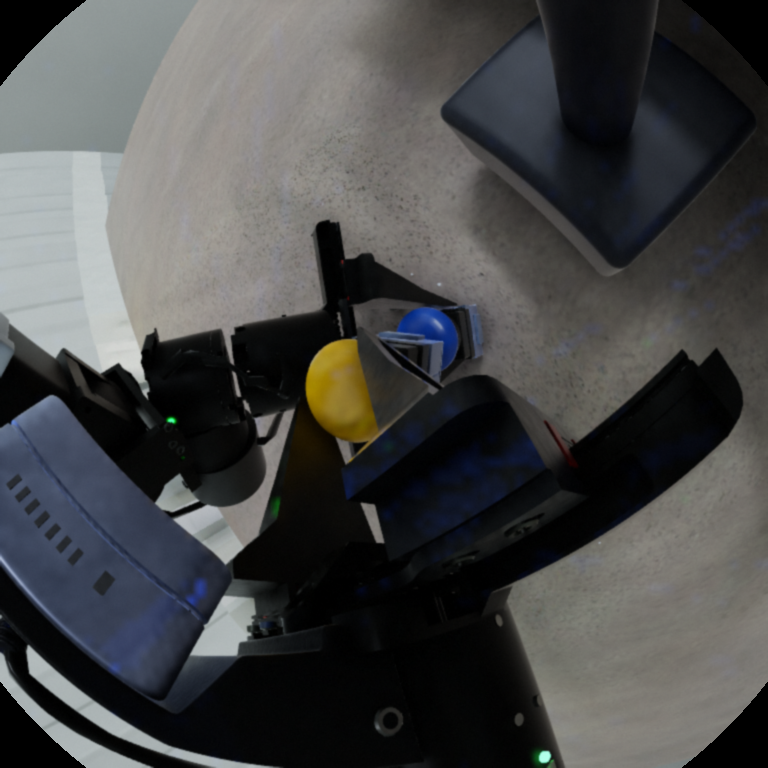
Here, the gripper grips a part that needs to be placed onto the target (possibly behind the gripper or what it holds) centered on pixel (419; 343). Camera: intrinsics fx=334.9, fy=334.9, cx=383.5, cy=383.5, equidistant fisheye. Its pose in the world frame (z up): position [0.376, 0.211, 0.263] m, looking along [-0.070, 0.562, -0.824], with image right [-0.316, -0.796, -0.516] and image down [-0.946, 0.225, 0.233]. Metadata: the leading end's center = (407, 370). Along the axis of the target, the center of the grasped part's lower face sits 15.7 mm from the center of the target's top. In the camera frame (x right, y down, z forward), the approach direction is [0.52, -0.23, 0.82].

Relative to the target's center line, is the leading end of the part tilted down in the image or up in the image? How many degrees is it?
down, 1°

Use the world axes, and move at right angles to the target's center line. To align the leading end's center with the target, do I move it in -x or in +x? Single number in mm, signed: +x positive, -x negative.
+12

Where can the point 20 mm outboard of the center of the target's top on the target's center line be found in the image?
(404, 348)

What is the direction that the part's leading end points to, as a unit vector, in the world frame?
[-0.03, 0.12, -0.99]

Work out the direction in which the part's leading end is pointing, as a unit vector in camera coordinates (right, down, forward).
[0.43, -0.18, 0.89]

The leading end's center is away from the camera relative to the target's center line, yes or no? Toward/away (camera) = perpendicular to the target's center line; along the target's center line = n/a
yes

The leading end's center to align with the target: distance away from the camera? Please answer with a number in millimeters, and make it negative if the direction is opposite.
-5

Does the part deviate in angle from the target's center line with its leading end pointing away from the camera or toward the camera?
away

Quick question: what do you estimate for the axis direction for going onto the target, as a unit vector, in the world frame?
[0.00, 0.00, -1.00]

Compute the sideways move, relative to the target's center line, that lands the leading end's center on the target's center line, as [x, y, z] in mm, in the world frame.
[12.0, -4.8, 0.0]

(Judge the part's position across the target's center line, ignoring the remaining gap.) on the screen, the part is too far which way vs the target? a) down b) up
a

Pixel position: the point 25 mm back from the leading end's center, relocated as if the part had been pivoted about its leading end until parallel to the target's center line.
(383, 380)

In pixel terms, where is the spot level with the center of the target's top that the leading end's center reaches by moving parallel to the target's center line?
(419, 364)

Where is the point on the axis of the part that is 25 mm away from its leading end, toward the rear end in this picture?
(388, 377)

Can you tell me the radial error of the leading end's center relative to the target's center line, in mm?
13 mm
